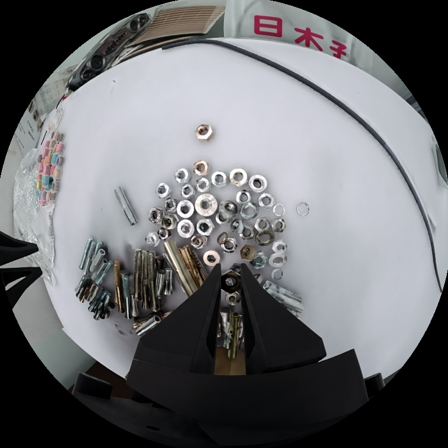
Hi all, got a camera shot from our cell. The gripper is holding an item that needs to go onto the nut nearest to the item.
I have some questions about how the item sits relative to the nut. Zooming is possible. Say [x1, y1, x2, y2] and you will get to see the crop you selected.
[170, 230, 270, 330]
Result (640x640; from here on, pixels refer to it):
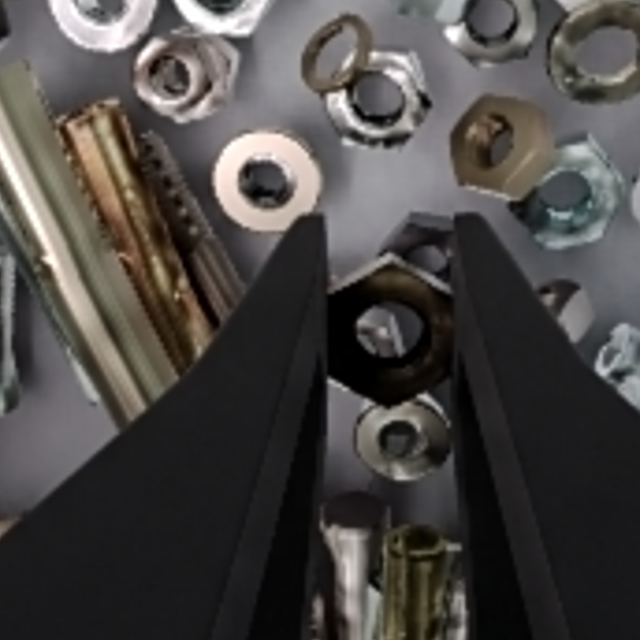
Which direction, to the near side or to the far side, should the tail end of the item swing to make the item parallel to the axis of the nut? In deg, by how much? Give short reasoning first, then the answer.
Leading end at (388, 324)
10 mm back along its center line: (390, 344)
If it were straight, that would be at (380, 364)
The difference has a component of 20.2 px to the near side
At about 8.18 px/mm, that's 20.2 / 8.18 = 2.5 mm
Its tail end leans asin(2.5 / 10) = 14° that way, so its leading end points to the far side
Final answer: Far side, 14 degrees
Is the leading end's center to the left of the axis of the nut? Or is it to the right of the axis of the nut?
Left
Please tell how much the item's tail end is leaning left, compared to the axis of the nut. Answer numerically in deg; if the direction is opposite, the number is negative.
-4
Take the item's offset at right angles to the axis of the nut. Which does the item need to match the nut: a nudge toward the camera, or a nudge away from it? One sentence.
It needs a nudge away from the camera.
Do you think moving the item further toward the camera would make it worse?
Yes
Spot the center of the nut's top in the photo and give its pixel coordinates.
(425, 268)
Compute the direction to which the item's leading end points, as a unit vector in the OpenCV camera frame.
[0.02, 0.14, 0.99]
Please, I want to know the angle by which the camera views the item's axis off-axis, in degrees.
12 degrees
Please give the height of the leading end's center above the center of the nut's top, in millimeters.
29.6 mm
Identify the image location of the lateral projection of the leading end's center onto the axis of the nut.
(412, 364)
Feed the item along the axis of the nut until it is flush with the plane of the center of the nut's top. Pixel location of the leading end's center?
(406, 234)
